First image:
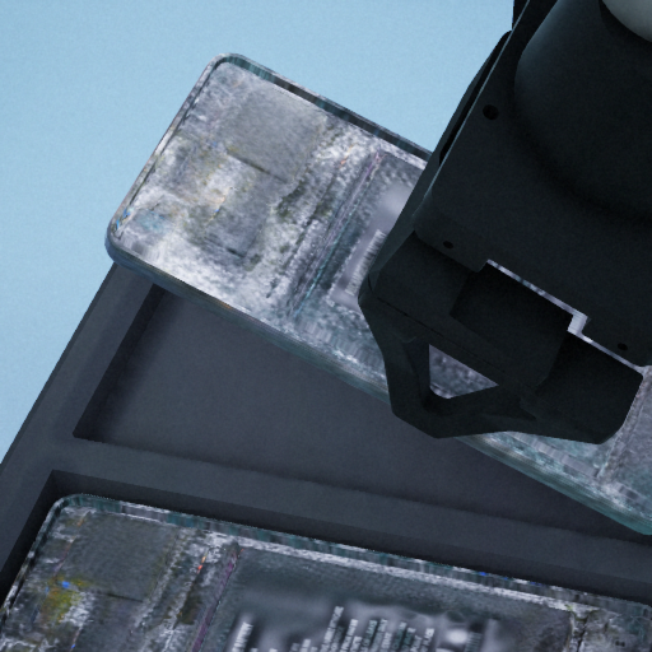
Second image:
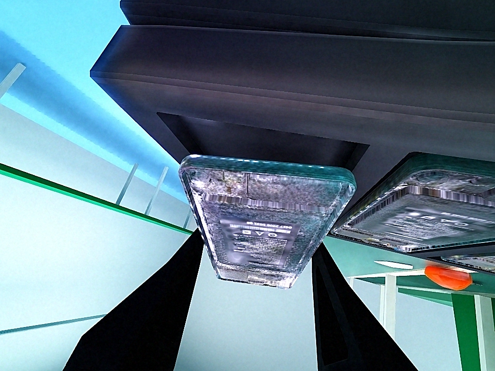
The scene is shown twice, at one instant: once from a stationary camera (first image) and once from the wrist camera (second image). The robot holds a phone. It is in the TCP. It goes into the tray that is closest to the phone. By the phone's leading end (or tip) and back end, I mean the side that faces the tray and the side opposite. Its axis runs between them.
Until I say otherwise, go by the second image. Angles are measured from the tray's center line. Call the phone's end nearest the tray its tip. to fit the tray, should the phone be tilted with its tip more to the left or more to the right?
right
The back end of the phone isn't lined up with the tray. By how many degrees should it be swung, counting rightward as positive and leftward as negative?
-7.4°
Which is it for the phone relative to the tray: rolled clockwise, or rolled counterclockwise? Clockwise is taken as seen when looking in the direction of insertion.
clockwise
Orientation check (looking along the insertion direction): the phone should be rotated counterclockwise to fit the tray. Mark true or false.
True
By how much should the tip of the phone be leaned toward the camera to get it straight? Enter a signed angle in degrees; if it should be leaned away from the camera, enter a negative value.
20.3°
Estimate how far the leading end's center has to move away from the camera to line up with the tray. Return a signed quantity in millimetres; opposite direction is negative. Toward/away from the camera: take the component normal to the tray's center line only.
0.4
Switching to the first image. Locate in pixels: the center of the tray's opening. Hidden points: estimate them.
(430, 387)
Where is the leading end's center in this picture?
(431, 293)
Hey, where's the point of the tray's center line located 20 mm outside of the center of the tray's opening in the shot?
(430, 336)
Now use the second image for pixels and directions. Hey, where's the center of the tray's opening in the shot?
(268, 197)
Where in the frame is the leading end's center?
(257, 243)
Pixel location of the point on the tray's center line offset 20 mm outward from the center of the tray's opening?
(262, 221)
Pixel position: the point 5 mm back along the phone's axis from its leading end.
(257, 250)
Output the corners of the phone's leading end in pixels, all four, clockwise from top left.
(178, 151), (359, 167), (290, 281), (218, 272)
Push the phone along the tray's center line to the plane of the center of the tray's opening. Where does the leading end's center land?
(268, 196)
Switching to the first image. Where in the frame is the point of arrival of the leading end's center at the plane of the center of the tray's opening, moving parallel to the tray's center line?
(432, 388)
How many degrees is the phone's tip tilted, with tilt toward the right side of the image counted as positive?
-15.4°
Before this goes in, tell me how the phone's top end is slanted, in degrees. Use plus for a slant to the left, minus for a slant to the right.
-15.4°
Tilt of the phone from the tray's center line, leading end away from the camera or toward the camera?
away
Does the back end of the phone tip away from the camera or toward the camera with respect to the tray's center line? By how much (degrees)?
toward, 15.3°
